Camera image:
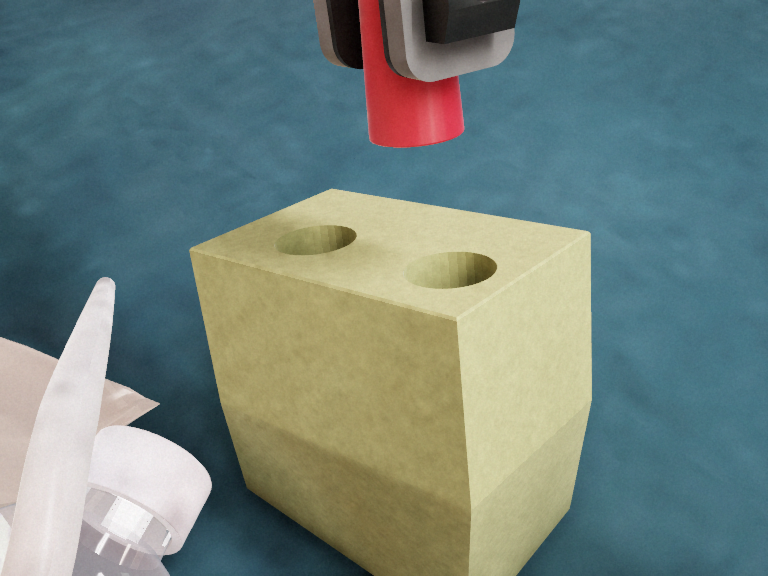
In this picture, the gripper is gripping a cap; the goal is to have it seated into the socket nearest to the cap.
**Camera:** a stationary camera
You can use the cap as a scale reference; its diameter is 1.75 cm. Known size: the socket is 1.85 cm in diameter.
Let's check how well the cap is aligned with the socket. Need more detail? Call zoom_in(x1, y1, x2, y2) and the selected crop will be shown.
zoom_in(250, 30, 560, 340)
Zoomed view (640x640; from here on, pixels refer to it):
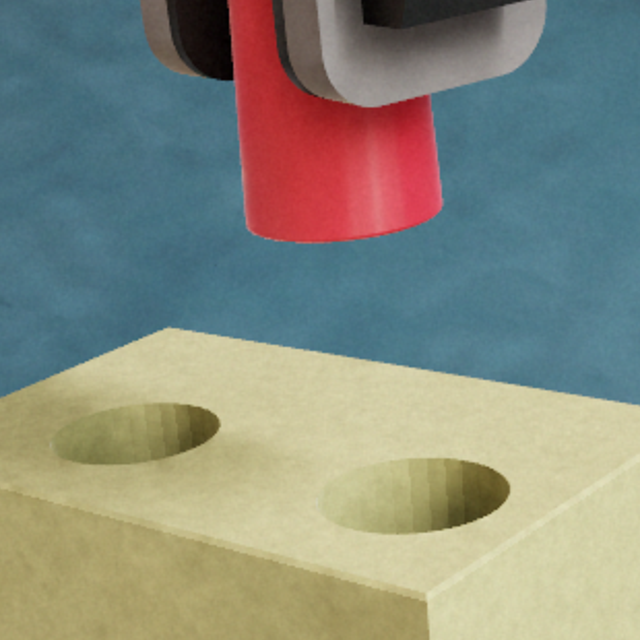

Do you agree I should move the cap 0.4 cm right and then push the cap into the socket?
Yes. It's already straight, so go ahead.
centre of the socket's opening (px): (412, 494)
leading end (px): (344, 216)
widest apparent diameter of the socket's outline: 196 px
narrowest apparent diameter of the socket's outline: 76 px
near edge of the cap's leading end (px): (345, 242)
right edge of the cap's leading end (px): (442, 206)
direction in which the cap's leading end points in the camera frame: [0.11, 0.91, 0.40]
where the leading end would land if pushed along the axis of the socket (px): (369, 498)
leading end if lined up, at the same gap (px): (390, 211)
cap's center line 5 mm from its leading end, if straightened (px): (339, 160)
